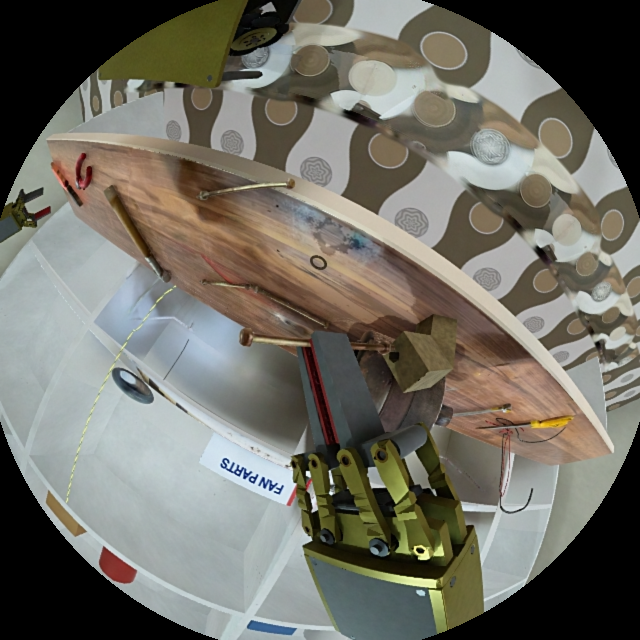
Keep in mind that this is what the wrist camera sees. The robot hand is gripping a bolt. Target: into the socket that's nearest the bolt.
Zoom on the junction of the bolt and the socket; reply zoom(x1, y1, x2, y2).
zoom(330, 300, 430, 400)
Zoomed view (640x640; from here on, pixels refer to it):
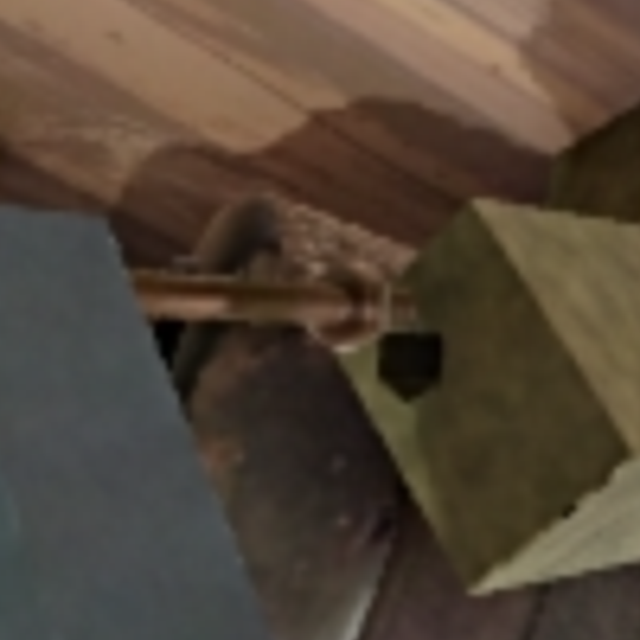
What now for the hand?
Swing the bolt's back end 5° away from the camera, pivoting on its leading end. Shift the bolt 6 mm down in the image. Then slide it straight in.
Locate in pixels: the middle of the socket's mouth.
x=409, y=357
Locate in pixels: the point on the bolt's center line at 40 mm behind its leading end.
x=197, y=296
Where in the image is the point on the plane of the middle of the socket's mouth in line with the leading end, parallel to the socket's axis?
x=413, y=309
